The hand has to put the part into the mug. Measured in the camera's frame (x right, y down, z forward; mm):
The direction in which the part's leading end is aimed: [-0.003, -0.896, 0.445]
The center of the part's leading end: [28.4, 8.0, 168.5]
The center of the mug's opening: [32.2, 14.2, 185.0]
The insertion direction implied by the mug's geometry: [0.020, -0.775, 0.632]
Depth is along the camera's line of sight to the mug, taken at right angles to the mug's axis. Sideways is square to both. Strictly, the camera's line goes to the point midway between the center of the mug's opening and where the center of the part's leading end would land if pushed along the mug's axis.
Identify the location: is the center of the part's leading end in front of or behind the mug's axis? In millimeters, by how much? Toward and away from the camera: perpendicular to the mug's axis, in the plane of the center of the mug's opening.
17 mm in front
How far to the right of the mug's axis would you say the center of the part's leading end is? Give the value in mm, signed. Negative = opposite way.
0
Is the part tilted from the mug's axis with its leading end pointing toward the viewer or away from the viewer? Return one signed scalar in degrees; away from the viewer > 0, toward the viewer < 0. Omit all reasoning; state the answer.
-13
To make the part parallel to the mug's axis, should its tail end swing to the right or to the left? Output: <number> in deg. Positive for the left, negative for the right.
-1
